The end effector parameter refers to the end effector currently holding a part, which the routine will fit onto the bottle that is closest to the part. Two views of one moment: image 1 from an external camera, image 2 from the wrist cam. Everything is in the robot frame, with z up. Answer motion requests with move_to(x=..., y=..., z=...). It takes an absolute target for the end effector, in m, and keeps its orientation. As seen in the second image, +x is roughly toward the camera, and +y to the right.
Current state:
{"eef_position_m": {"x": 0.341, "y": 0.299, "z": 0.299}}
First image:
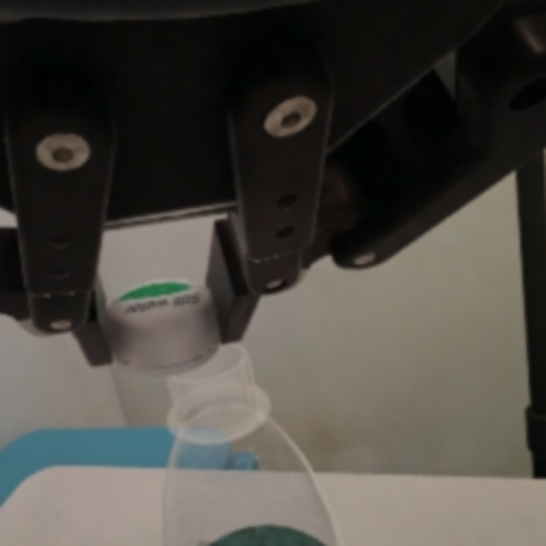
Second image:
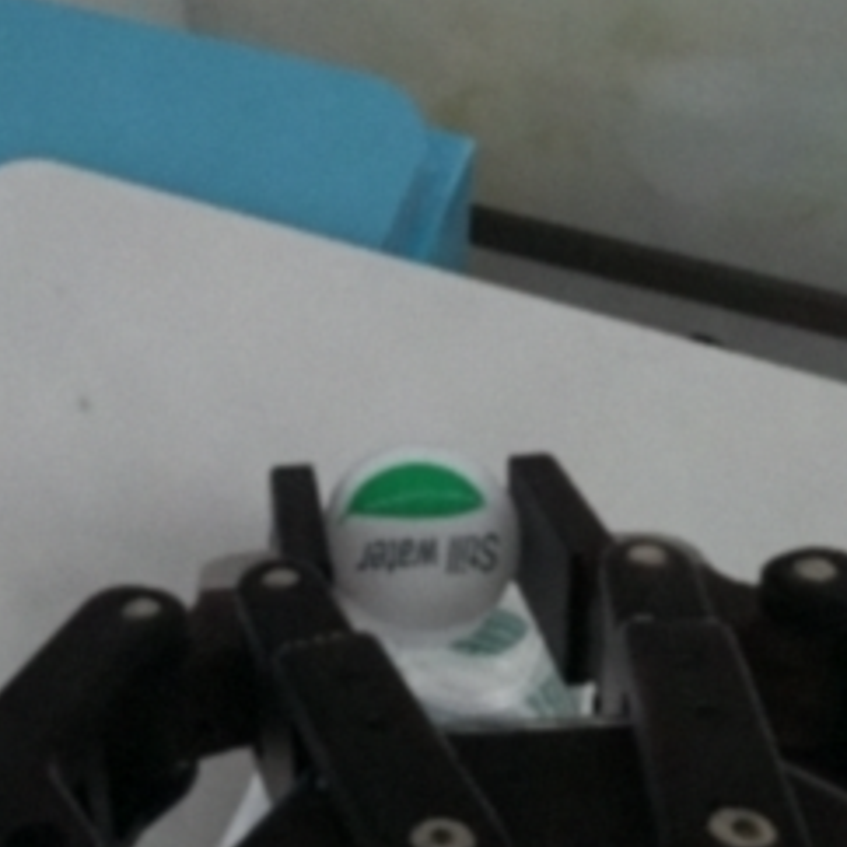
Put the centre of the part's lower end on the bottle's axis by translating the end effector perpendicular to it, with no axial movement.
move_to(x=0.346, y=0.310, z=0.299)

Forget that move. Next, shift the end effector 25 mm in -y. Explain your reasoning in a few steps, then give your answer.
Now at {"x": 0.341, "y": 0.299, "z": 0.299}
Move by {"x": 0.000, "y": -0.025, "z": 0.000}
x: 0.341 + 0.000 = 0.341
y: 0.299 - 0.025 = 0.274
z: 0.299 + 0.000 = 0.299
Answer: move_to(x=0.341, y=0.274, z=0.299)
